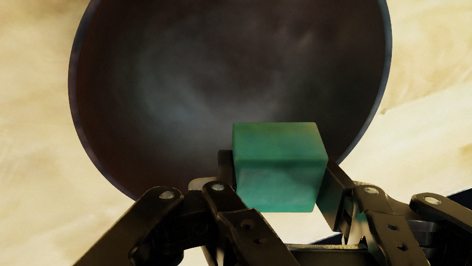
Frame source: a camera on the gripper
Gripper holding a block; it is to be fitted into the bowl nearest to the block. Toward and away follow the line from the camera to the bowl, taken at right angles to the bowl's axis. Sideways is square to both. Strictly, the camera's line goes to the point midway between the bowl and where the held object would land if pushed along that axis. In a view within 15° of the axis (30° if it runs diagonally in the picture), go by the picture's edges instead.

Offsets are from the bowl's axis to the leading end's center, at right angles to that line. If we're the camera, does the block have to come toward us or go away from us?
toward us
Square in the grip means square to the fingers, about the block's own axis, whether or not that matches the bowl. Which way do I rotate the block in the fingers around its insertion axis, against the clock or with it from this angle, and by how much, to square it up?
With the clock, 2°
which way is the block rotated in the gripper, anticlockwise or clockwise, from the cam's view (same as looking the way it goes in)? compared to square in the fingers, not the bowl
anticlockwise
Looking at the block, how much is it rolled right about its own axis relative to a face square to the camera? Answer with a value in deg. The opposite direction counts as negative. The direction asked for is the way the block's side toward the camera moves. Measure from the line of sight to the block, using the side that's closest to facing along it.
14
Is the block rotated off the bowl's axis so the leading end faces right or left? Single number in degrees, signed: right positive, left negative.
13
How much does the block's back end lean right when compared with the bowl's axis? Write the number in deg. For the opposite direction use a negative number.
-13
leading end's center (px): (269, 150)
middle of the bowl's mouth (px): (241, 105)
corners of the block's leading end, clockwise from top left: (232, 121), (316, 120), (302, 175), (230, 175)
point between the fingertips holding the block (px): (269, 166)
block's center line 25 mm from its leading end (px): (276, 186)
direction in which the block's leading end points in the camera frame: [0.01, -0.67, 0.75]
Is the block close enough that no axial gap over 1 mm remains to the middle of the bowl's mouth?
no
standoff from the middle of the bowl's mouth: 18.6 mm
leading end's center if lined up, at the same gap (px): (251, 123)
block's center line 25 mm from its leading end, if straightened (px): (288, 181)
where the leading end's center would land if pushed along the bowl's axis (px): (258, 131)
